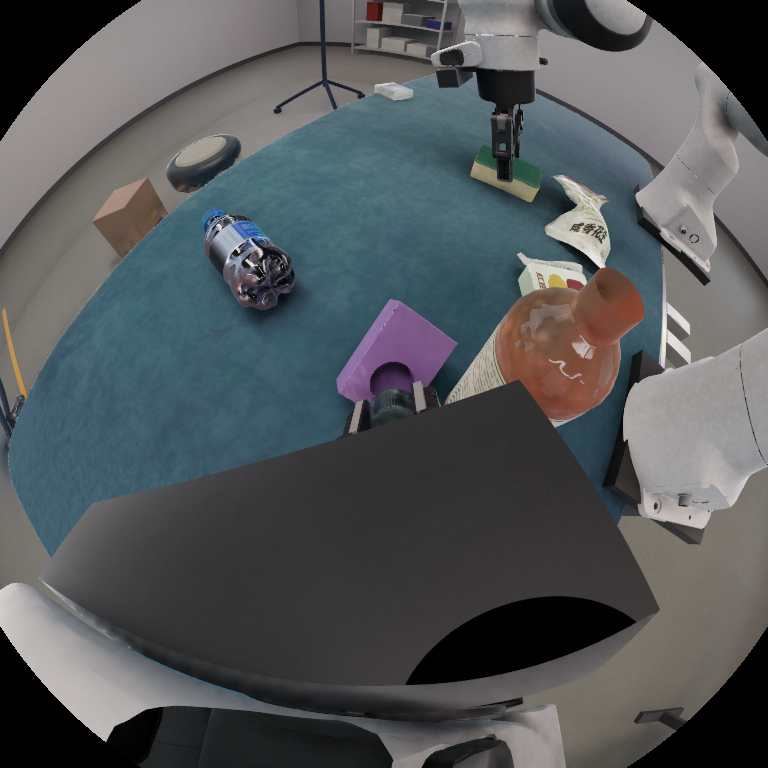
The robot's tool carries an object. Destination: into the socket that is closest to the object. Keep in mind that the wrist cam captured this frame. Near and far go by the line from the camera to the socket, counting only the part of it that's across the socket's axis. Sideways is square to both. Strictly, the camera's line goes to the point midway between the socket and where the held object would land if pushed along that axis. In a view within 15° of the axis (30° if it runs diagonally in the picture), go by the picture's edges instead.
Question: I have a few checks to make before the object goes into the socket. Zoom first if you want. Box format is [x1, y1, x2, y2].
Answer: [350, 350, 450, 450]
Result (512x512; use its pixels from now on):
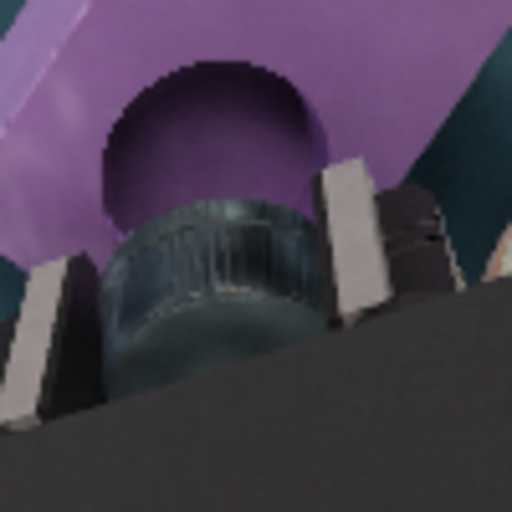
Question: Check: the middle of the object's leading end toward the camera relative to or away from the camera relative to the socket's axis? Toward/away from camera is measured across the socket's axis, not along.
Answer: away
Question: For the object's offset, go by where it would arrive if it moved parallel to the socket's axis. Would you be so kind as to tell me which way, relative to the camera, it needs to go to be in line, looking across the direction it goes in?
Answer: Toward the camera
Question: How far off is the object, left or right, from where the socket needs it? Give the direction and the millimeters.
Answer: 7 mm left
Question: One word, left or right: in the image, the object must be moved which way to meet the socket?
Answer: right
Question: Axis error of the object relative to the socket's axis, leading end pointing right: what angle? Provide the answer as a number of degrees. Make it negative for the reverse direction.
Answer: 17
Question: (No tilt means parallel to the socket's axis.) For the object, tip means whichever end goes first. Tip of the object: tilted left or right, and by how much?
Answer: Right by 17°
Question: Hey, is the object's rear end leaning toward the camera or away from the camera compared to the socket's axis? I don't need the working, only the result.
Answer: away
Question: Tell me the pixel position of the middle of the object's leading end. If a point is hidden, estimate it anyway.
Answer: [224, 291]
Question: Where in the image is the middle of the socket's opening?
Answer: [217, 175]
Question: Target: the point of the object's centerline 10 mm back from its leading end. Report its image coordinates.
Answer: [231, 349]
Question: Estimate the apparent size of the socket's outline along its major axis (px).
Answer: 236 px
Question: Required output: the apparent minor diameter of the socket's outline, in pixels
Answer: 217 px
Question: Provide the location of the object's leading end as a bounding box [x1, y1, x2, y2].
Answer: [98, 195, 349, 377]
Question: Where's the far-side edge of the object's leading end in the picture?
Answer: [281, 364]
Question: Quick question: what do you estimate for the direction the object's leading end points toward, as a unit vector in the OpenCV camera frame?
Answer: [-0.05, -0.64, 0.77]
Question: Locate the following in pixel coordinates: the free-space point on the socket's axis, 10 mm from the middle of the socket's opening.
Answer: [233, 199]
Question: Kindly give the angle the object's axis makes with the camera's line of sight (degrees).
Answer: 44 deg
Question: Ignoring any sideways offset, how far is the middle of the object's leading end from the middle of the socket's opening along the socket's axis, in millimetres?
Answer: 21 mm
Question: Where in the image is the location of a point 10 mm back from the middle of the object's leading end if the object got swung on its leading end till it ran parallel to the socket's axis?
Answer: [242, 323]
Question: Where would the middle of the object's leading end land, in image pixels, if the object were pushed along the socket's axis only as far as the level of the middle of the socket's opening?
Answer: [191, 233]
